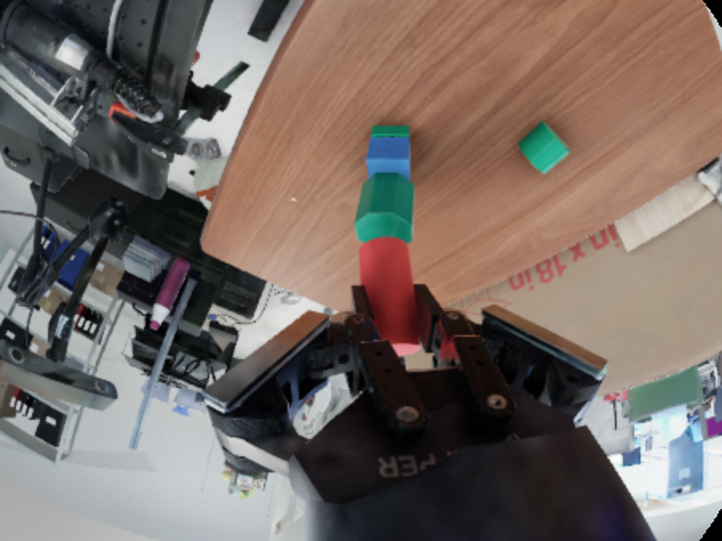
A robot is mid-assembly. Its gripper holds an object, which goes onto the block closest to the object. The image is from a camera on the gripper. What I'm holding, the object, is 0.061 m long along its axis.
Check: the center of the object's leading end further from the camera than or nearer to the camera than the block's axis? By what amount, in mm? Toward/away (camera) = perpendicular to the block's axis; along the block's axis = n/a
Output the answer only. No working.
7.8 mm nearer
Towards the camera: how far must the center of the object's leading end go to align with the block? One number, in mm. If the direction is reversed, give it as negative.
-7.8
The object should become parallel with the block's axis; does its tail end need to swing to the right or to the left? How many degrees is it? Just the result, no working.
10° left
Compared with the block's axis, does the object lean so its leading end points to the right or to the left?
Left
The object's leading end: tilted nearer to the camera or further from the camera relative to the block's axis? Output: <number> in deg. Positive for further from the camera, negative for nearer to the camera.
-6
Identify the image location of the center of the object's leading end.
(383, 250)
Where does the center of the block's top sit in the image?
(383, 233)
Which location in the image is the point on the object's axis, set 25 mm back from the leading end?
(387, 288)
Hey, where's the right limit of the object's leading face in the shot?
(408, 249)
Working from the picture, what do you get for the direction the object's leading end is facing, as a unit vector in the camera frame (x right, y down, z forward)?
[0.00, -0.88, 0.47]
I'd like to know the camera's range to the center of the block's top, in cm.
20.6 cm
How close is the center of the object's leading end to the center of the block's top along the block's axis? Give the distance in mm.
19.9 mm
